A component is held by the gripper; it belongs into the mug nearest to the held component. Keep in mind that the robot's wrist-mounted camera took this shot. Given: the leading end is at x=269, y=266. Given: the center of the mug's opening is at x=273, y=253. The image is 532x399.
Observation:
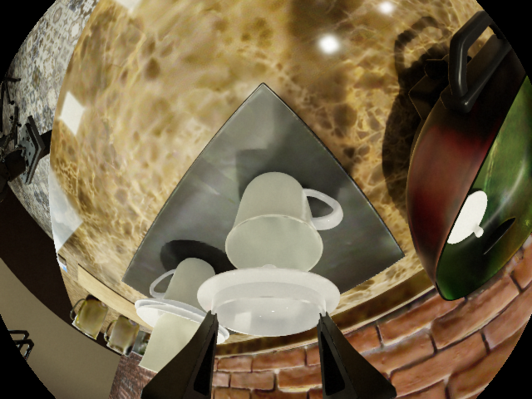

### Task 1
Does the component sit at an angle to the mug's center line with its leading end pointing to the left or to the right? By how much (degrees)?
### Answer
left, 1°
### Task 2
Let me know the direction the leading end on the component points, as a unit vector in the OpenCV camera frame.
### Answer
[0.02, -0.56, 0.83]
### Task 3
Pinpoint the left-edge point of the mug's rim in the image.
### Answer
x=227, y=251
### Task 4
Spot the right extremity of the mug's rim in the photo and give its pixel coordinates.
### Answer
x=320, y=253
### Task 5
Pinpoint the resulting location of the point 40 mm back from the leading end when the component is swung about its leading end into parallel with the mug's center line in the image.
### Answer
x=267, y=312
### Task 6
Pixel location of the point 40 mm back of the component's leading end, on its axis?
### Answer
x=268, y=312
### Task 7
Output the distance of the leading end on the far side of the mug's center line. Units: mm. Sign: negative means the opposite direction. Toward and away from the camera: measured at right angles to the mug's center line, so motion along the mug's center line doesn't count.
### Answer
-6.3
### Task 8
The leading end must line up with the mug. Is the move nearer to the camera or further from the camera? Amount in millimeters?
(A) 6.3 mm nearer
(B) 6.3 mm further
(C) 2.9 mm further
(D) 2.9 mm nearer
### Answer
B
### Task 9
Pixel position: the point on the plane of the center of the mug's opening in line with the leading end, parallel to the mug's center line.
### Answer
x=269, y=248
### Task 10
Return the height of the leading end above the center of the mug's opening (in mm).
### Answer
19.8 mm
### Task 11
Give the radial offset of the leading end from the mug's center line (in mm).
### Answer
7.3 mm
